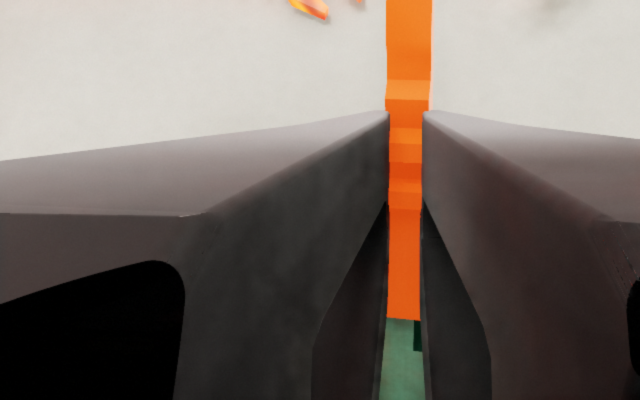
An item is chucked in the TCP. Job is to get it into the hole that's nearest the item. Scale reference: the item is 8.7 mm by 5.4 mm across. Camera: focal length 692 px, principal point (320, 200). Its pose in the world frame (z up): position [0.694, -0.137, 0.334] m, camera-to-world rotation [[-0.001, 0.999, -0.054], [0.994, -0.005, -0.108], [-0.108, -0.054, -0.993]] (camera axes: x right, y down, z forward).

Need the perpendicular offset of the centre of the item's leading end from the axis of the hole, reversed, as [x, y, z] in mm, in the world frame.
[0.4, 5.6, -0.2]
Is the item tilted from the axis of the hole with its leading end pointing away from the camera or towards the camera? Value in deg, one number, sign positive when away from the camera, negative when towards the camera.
+1.1
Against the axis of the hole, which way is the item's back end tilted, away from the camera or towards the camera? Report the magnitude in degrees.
1.1° towards
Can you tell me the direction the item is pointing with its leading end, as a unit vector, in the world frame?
[0.88, -0.01, -0.48]
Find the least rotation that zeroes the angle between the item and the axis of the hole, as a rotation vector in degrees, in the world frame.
[-2, -1, -4]
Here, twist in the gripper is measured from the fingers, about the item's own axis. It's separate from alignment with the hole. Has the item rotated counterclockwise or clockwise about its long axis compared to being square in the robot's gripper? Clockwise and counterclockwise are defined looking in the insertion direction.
Clockwise
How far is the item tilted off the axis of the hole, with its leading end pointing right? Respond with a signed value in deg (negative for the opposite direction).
+4.2
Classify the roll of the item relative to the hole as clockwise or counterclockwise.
Clockwise
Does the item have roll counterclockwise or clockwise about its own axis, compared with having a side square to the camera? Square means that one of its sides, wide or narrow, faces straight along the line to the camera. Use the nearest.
Clockwise
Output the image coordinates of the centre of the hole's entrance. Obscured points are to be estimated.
(442, 329)
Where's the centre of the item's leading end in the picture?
(405, 315)
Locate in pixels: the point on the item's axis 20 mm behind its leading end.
(406, 190)
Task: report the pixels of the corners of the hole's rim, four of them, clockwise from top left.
(414, 304), (469, 310), (473, 357), (413, 350)
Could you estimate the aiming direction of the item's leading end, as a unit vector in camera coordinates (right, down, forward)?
[0.04, 0.90, 0.43]
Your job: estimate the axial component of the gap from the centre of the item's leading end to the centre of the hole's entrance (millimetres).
1.9
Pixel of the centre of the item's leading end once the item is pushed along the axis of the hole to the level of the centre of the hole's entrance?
(404, 326)
